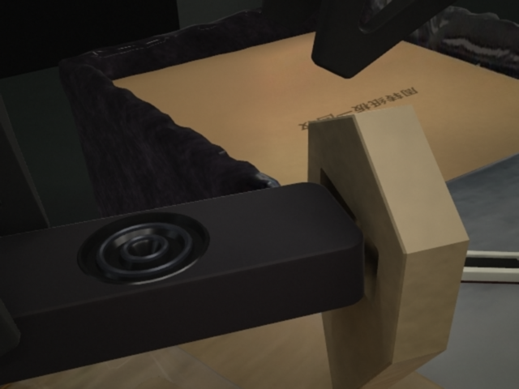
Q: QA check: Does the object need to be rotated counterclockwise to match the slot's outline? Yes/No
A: No
